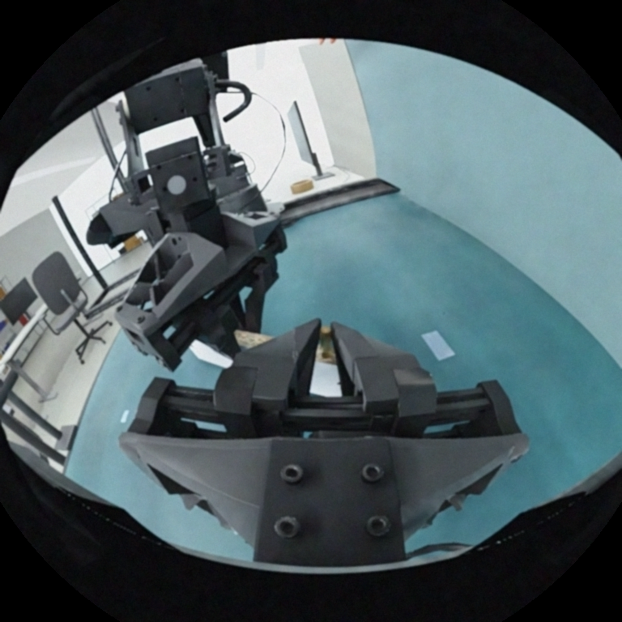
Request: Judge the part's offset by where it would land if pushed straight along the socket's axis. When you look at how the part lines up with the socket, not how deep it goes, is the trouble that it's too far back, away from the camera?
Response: Yes

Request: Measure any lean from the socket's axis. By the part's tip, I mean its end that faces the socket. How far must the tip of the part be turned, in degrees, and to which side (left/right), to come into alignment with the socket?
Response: 11 degrees, right

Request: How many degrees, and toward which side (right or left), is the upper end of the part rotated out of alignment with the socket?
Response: 11° to the right

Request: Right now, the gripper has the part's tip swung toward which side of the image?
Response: Left

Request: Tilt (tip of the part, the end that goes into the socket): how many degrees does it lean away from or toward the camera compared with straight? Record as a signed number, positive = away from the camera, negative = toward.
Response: 14°
